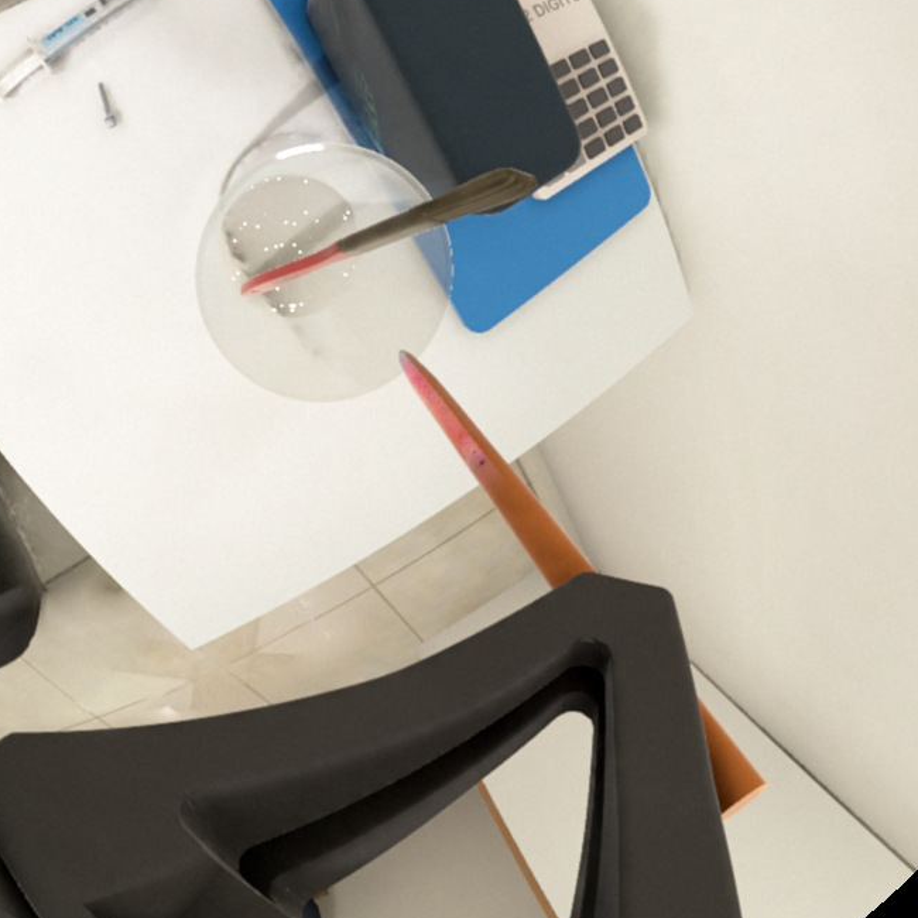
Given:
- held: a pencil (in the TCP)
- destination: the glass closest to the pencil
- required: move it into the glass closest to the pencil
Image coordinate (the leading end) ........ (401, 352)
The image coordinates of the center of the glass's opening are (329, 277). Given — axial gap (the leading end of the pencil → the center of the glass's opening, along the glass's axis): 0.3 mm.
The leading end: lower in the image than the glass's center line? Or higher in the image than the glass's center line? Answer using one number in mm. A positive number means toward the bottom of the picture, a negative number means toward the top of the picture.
25.8
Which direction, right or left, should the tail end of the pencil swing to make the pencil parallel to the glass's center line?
right
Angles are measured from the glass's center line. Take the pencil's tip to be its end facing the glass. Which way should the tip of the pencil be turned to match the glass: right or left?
Left
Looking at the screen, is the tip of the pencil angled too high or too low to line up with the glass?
Too high
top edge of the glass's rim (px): (329, 149)
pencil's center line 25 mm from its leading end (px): (422, 380)
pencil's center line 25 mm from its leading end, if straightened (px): (428, 375)
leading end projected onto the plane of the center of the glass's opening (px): (401, 352)
